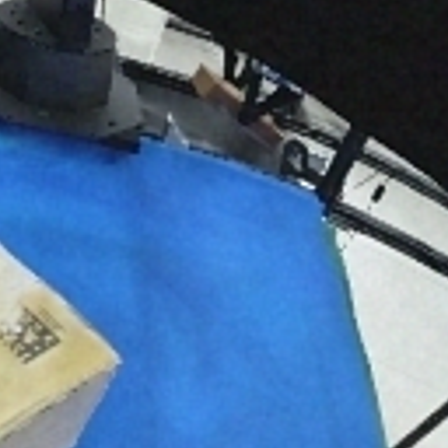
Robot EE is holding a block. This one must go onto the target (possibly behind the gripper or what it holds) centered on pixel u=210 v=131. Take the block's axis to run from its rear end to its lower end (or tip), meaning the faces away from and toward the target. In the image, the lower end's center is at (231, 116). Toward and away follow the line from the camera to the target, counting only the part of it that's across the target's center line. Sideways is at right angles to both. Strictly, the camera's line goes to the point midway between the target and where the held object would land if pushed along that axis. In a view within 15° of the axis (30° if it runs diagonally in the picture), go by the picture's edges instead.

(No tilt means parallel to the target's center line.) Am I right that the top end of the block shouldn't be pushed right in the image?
Yes

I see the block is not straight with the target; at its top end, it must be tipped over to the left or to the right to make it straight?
It must be tipped to the left.

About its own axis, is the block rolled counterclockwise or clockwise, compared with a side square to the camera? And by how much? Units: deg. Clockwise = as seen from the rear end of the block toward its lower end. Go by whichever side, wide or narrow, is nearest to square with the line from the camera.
counterclockwise, 26.9 degrees

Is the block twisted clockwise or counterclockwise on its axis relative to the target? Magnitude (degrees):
clockwise, 0.8 degrees

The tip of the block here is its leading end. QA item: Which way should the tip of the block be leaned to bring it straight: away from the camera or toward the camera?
The tip should be leaned 15.6° away from the camera.

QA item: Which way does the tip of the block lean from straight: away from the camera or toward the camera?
The tip leans 15.6° toward the camera.

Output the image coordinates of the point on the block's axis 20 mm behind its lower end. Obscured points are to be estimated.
(241, 105)

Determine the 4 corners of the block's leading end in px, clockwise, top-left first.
(189, 80), (256, 131), (271, 155), (203, 100)

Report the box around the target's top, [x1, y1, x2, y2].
[109, 72, 310, 203]

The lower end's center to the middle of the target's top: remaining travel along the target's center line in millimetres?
Hard to tell from this far: probably 0 to 71 mm. A closer look would settle it.

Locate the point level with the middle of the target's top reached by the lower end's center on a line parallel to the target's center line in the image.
(222, 138)

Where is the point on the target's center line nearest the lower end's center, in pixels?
(218, 109)
